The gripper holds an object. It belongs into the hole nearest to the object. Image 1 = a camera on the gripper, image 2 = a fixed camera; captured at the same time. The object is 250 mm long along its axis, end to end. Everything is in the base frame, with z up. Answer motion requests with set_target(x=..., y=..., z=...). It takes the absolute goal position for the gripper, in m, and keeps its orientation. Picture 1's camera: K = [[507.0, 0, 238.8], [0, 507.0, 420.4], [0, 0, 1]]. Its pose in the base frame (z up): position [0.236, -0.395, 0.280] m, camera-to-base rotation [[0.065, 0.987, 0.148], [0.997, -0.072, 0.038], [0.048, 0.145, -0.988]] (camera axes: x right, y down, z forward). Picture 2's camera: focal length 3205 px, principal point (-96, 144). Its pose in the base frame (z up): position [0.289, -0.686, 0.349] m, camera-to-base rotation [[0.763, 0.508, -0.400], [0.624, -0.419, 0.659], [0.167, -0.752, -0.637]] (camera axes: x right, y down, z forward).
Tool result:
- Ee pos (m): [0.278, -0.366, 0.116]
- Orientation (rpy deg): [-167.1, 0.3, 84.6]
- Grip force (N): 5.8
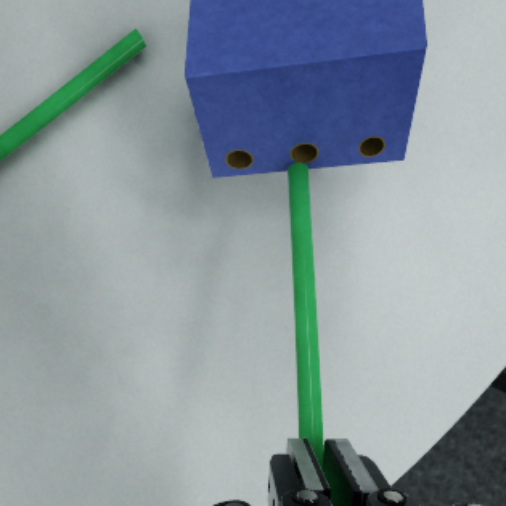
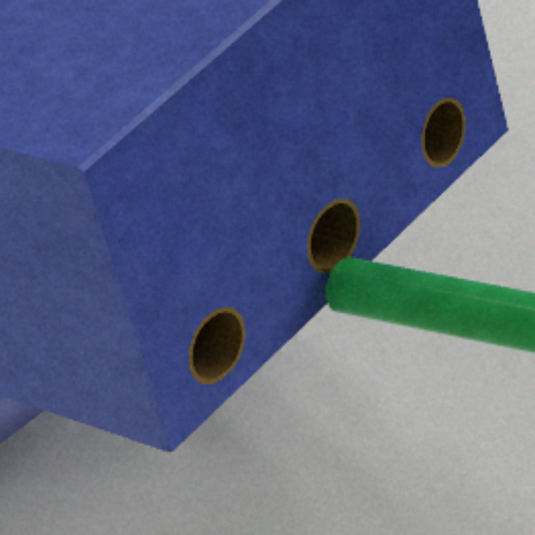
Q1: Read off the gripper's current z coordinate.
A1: 0.116 m
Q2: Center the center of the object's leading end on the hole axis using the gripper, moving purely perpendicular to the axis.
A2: set_target(x=0.275, y=-0.364, z=0.122)
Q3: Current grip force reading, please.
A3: 5.8 N
